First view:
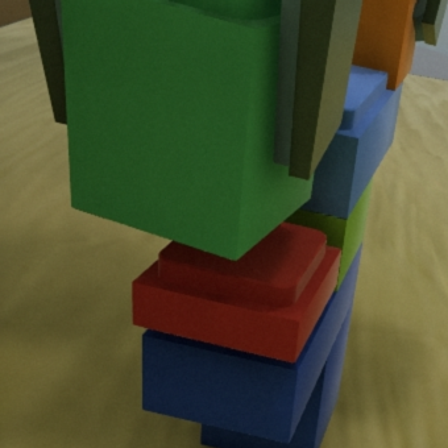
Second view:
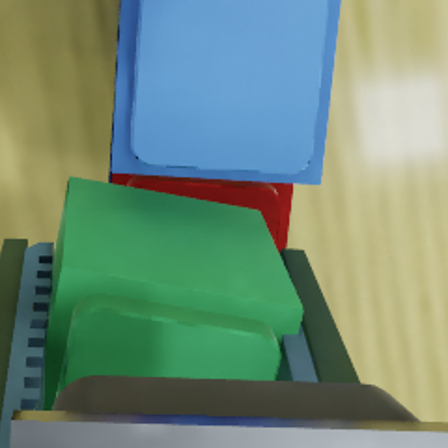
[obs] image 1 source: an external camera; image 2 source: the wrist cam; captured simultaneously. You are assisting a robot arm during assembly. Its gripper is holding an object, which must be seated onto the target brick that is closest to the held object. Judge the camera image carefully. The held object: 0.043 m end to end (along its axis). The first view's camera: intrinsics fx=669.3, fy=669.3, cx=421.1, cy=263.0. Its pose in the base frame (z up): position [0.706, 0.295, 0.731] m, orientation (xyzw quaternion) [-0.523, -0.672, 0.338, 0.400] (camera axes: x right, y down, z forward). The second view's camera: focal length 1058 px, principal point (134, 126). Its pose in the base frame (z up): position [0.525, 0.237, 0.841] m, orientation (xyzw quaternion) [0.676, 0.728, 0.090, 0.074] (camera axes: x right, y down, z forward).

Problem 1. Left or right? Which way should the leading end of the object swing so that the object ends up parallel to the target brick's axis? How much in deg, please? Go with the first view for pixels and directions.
1 degree right
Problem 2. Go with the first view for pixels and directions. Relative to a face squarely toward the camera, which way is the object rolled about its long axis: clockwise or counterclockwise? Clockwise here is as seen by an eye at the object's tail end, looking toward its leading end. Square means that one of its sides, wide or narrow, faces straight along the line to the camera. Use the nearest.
clockwise
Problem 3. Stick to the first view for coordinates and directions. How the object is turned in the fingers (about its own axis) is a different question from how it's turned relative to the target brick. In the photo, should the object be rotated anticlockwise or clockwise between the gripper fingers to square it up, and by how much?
It should be rotated 9° anticlockwise between the fingers.
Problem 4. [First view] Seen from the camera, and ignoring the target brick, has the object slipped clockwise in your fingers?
Yes
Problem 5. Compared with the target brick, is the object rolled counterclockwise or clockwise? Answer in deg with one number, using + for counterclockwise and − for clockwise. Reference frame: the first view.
-7
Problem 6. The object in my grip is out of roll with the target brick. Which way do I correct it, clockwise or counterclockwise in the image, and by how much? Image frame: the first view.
Counterclockwise, by 7°.
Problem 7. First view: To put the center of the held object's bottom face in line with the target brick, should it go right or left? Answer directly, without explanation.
right
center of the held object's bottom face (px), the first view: (201, 202)
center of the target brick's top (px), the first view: (248, 242)
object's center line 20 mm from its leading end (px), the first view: (207, 102)
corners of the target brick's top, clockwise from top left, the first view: (150, 256), (211, 204), (331, 231), (293, 289)
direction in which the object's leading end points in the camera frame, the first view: [-0.20, 0.86, 0.47]
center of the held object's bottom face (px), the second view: (146, 282)
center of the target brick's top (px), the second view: (198, 258)
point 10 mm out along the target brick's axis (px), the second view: (202, 279)
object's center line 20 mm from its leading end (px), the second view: (152, 335)
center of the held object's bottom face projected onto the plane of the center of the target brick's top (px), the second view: (145, 266)
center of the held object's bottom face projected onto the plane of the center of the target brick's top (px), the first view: (200, 237)
